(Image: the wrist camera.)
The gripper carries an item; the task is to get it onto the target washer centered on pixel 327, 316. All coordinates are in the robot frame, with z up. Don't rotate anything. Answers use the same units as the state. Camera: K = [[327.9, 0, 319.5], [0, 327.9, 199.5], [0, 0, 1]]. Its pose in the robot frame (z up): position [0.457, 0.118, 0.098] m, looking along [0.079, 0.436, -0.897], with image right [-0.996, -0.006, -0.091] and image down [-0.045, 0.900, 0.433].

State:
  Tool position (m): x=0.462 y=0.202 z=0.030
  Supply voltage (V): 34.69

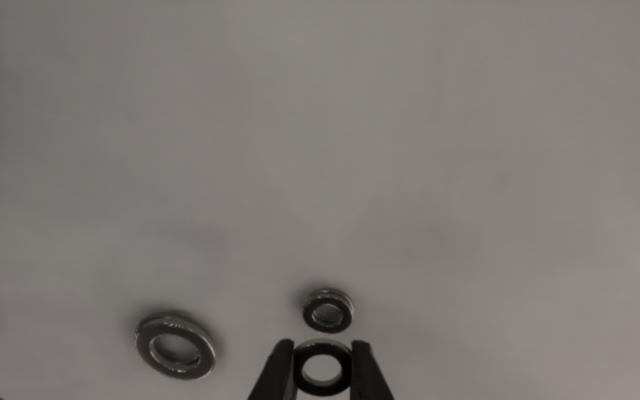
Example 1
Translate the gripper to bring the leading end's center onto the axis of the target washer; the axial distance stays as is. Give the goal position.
x=0.463 y=0.213 z=0.030
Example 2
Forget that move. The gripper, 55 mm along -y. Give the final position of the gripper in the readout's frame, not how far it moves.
x=0.462 y=0.147 z=0.030
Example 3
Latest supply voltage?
34.69 V
